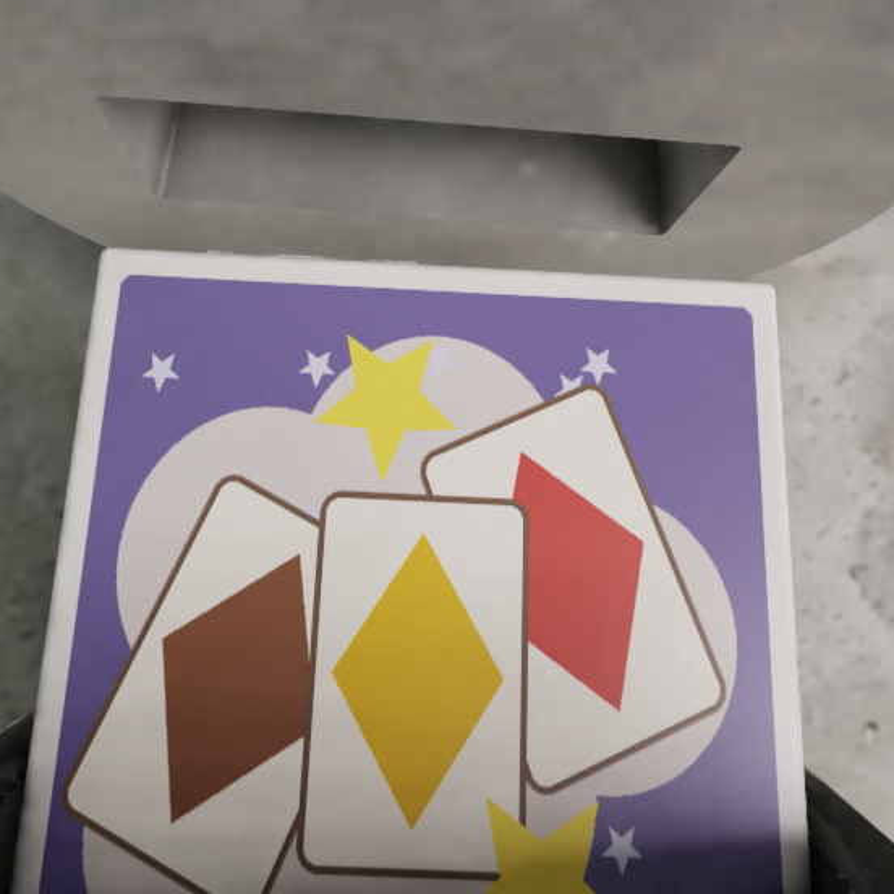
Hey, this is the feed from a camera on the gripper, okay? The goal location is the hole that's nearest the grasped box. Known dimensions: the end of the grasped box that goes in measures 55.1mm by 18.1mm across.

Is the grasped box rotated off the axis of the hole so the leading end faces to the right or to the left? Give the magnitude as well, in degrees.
left, 1°
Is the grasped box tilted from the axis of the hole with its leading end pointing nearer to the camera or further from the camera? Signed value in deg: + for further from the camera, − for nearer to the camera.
-9
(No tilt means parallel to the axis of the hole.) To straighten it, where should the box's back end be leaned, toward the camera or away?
It should be leaned toward the camera.
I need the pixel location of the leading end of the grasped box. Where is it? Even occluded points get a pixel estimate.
[435, 281]
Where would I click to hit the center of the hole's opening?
[415, 174]
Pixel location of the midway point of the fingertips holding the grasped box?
[414, 756]
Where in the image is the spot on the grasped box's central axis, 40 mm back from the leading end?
[414, 761]
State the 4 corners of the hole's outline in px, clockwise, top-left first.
[91, 94], [744, 146], [662, 235], [156, 197]
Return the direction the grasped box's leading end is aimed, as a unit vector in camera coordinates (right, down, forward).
[0.05, -0.98, 0.21]
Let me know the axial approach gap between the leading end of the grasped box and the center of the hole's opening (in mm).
11.1 mm
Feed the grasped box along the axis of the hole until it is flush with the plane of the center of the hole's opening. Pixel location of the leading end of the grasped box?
[440, 176]
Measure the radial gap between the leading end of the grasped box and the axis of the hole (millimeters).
2.5 mm
